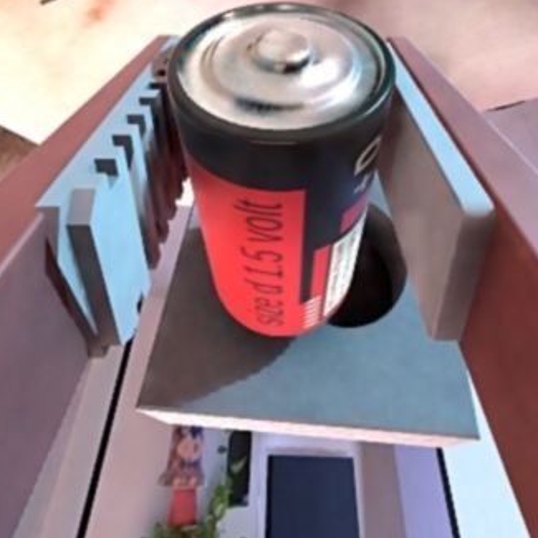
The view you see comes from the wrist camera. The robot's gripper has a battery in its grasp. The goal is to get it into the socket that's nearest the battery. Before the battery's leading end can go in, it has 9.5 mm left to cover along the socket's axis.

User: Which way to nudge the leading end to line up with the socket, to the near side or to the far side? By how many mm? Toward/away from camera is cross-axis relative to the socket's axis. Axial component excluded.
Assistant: far side, 6.2 mm
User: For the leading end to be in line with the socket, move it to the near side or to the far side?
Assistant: far side
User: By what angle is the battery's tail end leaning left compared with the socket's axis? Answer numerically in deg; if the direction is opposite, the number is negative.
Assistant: 0
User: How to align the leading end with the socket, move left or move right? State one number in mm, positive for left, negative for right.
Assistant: -14.1
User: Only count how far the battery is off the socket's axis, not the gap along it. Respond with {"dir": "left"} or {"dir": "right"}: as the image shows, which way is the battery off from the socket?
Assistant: {"dir": "left"}
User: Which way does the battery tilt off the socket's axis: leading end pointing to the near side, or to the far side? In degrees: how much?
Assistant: near side, 6°
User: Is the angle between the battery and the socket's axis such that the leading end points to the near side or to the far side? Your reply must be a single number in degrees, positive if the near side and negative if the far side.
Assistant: 6
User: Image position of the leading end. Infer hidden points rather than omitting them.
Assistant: (283, 257)
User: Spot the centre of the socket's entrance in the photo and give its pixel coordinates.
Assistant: (342, 252)
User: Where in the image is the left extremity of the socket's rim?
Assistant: (279, 245)
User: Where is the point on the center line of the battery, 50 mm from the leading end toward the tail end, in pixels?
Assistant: (282, 93)
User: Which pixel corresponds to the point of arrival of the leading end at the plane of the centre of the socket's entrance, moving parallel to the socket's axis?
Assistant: (284, 271)
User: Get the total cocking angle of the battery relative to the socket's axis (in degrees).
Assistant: 6°
